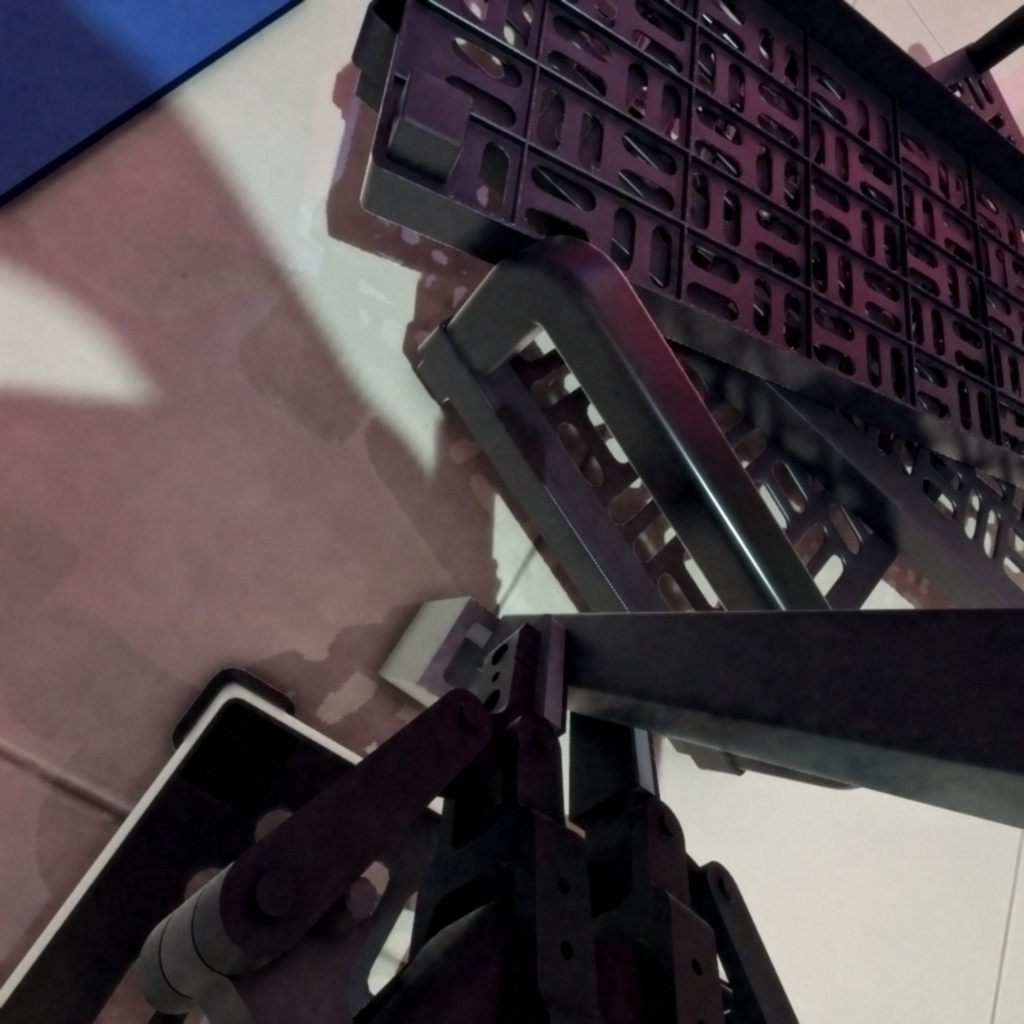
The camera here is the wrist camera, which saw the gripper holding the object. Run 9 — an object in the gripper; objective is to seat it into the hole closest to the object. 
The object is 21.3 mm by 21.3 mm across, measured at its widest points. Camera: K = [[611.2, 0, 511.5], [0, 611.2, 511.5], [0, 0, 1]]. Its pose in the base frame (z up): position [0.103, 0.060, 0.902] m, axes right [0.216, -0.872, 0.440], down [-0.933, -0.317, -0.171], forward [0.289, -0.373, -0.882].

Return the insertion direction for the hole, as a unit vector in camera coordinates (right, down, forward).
[-0.44, 0.17, 0.88]

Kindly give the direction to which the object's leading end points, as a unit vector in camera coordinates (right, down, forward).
[-0.43, 0.15, 0.89]

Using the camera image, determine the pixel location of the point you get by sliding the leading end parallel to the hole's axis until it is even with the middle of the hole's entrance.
(509, 655)

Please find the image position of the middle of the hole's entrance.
(483, 666)

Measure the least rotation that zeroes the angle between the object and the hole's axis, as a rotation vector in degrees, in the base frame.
[0, 1, 0]

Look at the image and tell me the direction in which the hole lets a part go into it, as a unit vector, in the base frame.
[0.00, 0.00, -1.00]

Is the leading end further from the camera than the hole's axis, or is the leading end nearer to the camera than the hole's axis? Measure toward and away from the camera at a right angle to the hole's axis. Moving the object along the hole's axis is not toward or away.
further

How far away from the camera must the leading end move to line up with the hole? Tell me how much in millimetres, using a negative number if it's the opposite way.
-9.1

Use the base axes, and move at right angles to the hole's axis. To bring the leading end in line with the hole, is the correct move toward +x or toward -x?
-x

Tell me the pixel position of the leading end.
(512, 655)

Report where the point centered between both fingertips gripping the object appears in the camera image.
(569, 684)

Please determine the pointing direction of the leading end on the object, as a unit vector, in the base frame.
[0.02, -0.01, -1.00]

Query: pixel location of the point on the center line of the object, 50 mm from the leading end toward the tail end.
(592, 665)

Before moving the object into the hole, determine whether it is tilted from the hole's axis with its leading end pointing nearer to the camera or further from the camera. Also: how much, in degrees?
0 deg

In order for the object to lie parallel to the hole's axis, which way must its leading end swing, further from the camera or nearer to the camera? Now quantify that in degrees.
0 deg

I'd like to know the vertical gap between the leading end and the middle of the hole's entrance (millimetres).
2.3 mm

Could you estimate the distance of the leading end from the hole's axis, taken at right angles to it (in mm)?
10.3 mm
